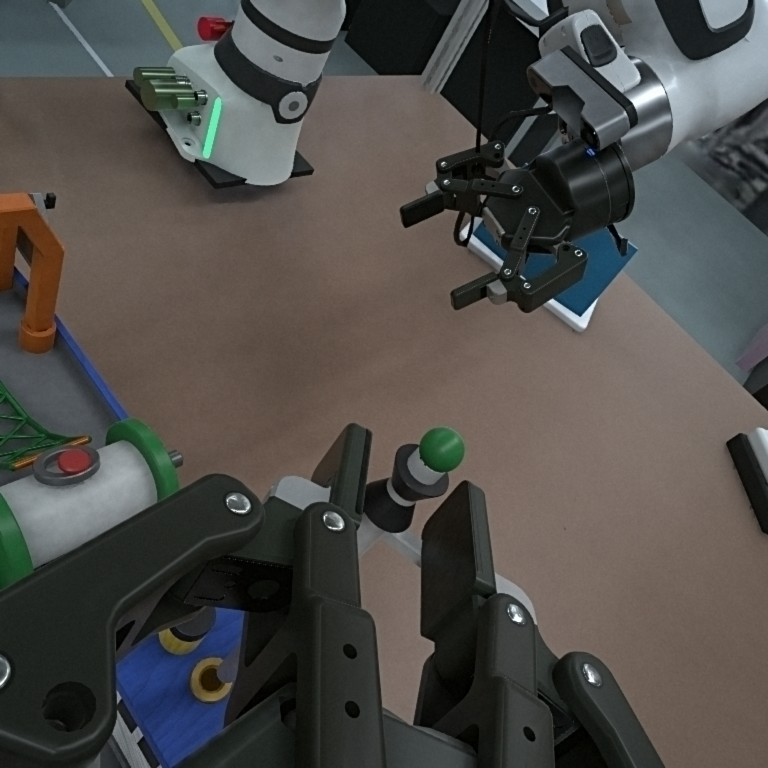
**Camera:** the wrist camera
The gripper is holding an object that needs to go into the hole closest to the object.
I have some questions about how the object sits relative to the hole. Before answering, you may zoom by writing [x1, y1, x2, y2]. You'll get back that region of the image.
[170, 640, 270, 740]
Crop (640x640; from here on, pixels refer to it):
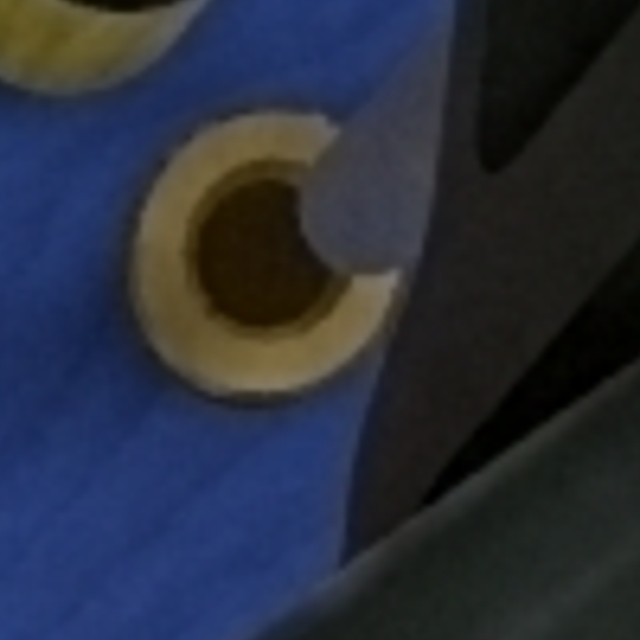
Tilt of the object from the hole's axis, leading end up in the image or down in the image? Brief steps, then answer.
Leading end at (354, 217)
10 mm back along its center line: (415, 153)
If it were straight, that would be at (404, 165)
The difference has a component of 13.9 px up in the image
At about 18.35 px/mm, that's 13.9 / 18.35 = 0.8 mm
Its tail end leans asin(0.8 / 10) = 5° that way, so its leading end points down in the image
Answer: Down
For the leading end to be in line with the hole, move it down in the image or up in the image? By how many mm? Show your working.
Leading end at (354, 217), hole at (270, 249)
Gap along the axis ≈ 12.4 mm
Pushed straight in, it lands at (295, 277)
Its miss has a component of 24.5 px down in the image
Scale that way ≈ 17.59 px/mm
Offset = 24.5 / 17.59 = 1.4 mm
Answer: Up, 1.4 mm
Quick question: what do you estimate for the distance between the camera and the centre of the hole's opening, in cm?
28.6 cm
